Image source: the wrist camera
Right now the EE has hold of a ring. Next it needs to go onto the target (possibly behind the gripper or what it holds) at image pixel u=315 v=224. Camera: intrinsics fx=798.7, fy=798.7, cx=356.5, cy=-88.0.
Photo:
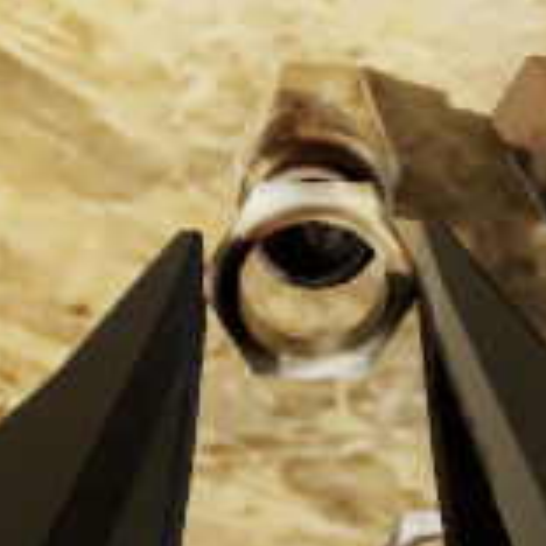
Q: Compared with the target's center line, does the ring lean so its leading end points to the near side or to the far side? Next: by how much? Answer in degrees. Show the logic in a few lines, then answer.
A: If it were straight, the ring would be seen about 29° from end-on
It's seen about 32° from end-on
Its back end leans 32 - 29 = 3° to the far side, so its leading end points to the near side
Answer: 3° to the near side
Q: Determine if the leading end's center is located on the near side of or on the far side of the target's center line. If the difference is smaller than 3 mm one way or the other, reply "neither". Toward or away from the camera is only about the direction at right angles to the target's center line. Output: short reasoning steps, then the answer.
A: Leading end at [312, 272], target at [315, 224]
Gap along the axis ≈ 16.4 mm
Pushed straight on, it lands at [314, 214]
Its miss has a component of 10.1 px to the near side
Scale that way ≈ 6.27 px/mm
Offset = 10.1 / 6.27 = 1.6 mm
Answer: neither
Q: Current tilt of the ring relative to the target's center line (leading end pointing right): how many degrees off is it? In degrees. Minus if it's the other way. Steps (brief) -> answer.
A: Leading end at [312, 272]
10 mm back along its center line: [312, 320]
If it were straight, that would be at [311, 316]
The difference has a component of 1.1 px right
At about 8.32 px/mm, that's 1.1 / 8.32 = 0.1 mm
Its back end leans asin(0.1 / 10) = 1° that way, so its leading end points left
Answer: -1
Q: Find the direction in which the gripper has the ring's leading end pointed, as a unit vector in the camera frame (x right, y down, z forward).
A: [-0.05, -0.14, 0.99]
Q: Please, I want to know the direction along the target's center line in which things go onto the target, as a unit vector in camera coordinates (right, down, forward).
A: [-0.04, -0.09, 1.00]
